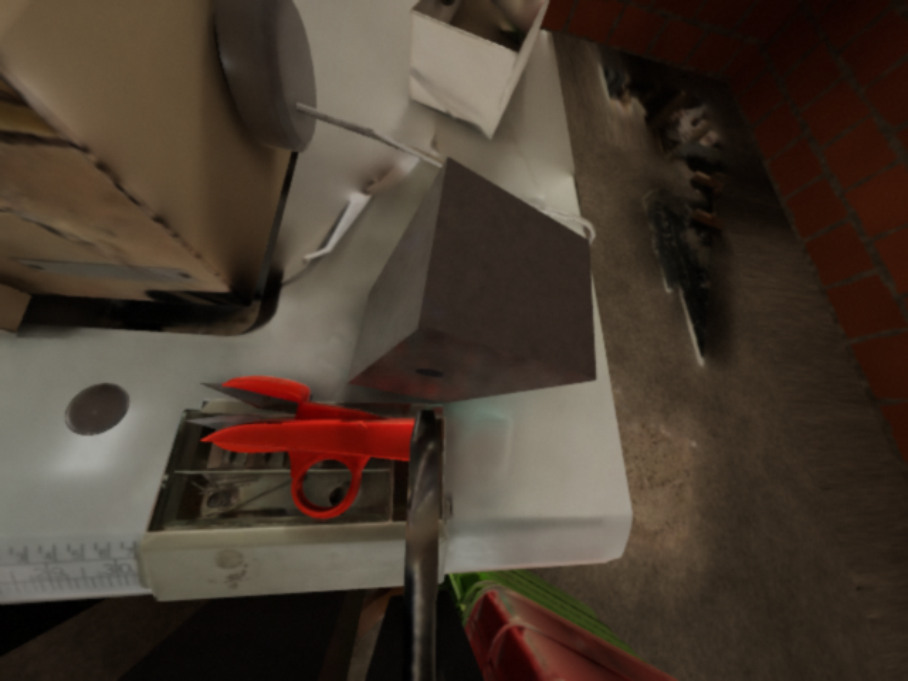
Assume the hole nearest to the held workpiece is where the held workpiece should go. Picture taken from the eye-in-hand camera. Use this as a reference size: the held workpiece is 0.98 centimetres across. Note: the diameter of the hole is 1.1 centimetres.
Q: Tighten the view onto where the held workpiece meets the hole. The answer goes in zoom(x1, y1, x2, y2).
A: zoom(340, 340, 560, 560)
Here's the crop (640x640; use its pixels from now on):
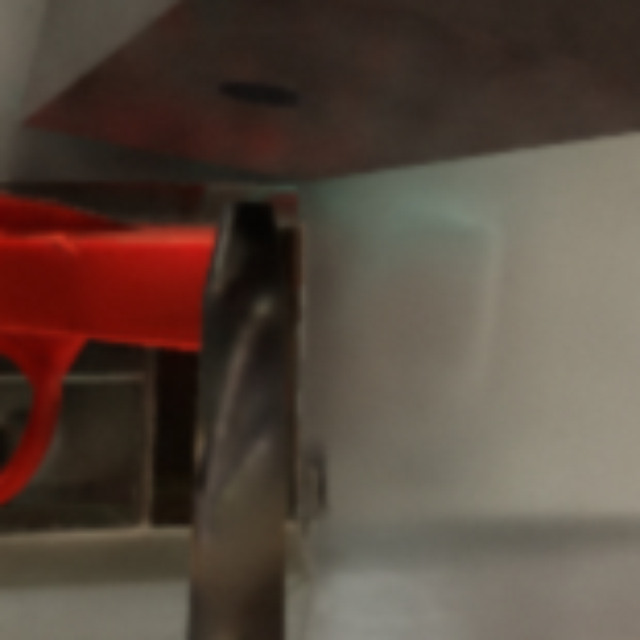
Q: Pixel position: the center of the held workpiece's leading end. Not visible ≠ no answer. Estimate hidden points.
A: (247, 205)
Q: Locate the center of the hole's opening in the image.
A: (261, 94)
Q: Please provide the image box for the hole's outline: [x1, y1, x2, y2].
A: [217, 82, 305, 106]
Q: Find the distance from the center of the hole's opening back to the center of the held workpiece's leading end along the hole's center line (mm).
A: 13.2 mm
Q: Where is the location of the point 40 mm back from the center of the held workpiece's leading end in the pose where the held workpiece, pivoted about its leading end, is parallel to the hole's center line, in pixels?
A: (189, 596)
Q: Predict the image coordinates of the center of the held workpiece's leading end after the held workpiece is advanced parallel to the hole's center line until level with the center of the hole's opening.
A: (263, 97)
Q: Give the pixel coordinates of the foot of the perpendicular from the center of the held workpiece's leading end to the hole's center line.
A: (245, 203)
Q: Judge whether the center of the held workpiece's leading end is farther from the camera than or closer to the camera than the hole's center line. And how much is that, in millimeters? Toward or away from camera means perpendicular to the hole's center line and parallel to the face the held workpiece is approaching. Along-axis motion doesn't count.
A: Can't tell exactly from this view: somewhere between 4.0 mm closer and 6.0 mm farther. A closer look or another angle would help.
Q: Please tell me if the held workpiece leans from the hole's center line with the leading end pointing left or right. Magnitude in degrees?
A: Left, 7.1 degrees
